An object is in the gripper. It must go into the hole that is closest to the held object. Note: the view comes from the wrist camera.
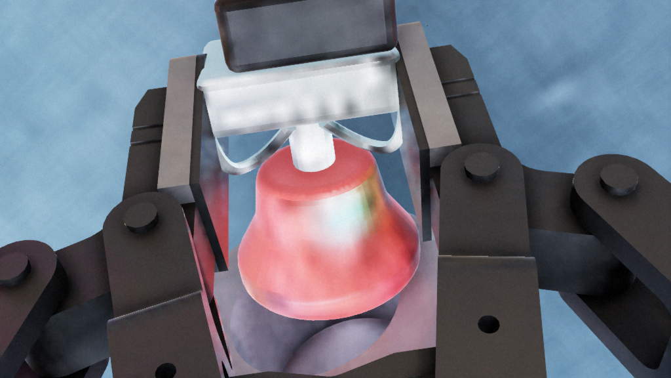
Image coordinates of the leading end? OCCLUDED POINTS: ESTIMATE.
(331, 264)

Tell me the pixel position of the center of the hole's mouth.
(313, 302)

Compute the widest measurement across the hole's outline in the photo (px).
179 px

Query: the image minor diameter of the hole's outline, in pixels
127 px

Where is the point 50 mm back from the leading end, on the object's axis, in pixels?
(296, 51)

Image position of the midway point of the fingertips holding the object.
(304, 97)

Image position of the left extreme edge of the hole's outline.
(231, 340)

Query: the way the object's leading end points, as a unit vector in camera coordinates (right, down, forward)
[0.13, 0.84, 0.52]

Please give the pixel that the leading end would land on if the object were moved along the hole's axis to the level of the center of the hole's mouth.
(343, 292)

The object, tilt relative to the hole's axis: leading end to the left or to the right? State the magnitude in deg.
Left, 12 degrees

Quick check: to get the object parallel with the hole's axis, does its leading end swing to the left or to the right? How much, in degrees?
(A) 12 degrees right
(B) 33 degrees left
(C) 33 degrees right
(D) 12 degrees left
A

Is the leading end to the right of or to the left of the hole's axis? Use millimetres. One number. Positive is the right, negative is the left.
7.1

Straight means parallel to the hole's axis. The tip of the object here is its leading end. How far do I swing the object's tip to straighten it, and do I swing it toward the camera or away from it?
5°, away from the camera

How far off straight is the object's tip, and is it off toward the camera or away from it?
5°, toward the camera

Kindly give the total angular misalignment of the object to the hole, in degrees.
12 degrees
